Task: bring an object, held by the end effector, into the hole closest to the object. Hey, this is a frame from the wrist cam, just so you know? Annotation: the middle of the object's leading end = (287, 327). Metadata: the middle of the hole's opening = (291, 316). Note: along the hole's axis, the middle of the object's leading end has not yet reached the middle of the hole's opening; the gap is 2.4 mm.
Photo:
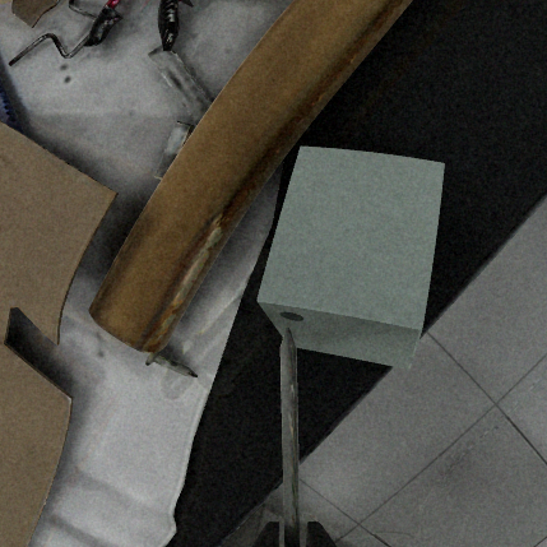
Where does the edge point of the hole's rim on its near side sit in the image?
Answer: (292, 312)
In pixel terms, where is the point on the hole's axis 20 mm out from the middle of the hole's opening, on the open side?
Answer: (272, 395)
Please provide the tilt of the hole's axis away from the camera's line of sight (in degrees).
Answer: 73
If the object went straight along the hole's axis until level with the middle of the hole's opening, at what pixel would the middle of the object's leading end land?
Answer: (290, 318)
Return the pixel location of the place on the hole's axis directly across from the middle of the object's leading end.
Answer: (289, 325)
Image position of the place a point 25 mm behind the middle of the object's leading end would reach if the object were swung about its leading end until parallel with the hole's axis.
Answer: (263, 426)
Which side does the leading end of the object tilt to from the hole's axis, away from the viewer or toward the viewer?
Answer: Toward
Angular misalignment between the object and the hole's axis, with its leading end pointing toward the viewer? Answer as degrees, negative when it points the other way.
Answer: +7
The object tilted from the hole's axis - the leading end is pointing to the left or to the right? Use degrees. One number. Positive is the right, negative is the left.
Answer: -15
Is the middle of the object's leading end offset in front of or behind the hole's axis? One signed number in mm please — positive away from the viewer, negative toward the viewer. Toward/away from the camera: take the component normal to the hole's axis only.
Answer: +2.1
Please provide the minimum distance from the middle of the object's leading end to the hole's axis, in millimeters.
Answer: 2.1
